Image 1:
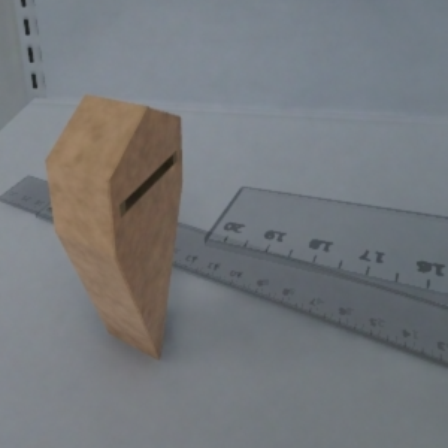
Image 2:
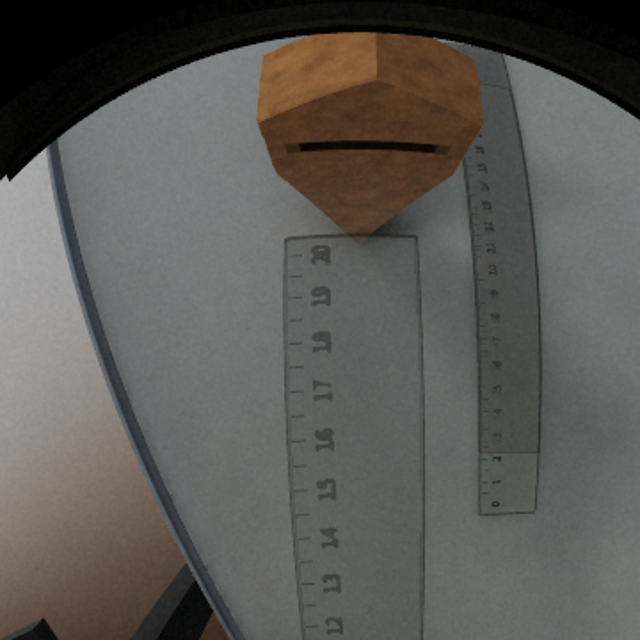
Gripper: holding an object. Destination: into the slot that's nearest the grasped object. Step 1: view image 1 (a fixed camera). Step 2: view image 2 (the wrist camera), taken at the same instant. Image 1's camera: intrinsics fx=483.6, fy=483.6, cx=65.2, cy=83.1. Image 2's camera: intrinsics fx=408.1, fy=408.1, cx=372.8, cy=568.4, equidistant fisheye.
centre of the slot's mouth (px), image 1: (150, 181)
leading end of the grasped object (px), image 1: (224, 213)
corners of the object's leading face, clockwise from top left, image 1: (241, 185), (242, 191), (203, 245), (202, 239)
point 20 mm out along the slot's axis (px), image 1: (214, 200)
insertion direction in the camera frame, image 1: [-0.78, -0.14, 0.61]
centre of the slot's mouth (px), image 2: (368, 145)
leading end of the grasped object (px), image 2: (351, 235)
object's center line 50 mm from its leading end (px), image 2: (356, 463)
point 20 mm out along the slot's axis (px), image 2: (369, 216)
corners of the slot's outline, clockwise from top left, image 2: (298, 143), (437, 145), (434, 153), (300, 151)
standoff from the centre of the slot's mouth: 24 mm
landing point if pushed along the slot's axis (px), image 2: (350, 146)
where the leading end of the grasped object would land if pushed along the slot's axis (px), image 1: (144, 189)
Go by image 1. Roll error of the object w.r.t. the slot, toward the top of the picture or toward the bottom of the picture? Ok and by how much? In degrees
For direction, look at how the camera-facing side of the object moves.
0°
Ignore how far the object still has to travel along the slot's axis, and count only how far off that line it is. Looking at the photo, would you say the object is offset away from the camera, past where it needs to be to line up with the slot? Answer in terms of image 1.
No
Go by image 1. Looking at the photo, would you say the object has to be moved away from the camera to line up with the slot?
Yes
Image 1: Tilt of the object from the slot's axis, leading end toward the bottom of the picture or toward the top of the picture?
down
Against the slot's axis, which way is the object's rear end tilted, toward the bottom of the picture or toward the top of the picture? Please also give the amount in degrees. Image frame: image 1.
up, 6°
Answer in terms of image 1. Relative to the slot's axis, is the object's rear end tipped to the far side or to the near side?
near side
